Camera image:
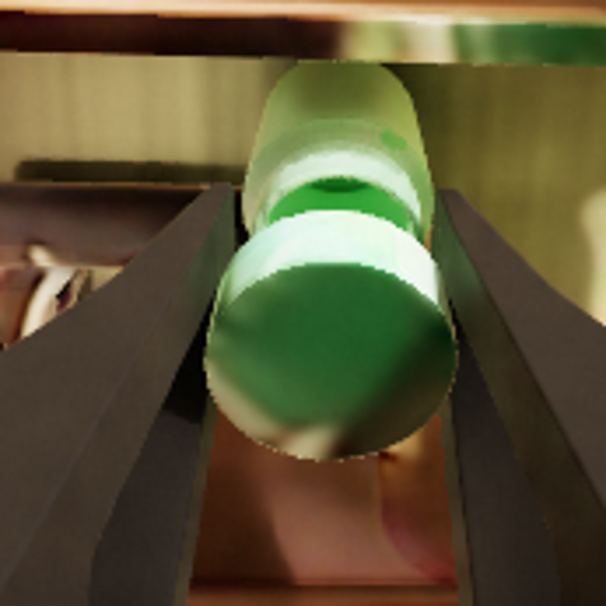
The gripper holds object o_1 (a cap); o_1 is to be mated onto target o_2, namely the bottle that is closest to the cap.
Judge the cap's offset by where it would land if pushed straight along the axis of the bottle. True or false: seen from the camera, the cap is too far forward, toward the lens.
False
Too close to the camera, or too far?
Too far.
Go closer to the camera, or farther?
Closer.
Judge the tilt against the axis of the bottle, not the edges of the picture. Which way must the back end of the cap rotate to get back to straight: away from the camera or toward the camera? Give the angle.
Toward the camera, 3°
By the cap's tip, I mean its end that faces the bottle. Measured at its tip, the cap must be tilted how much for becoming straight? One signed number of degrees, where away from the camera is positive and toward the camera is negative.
+3°
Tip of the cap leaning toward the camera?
Yes
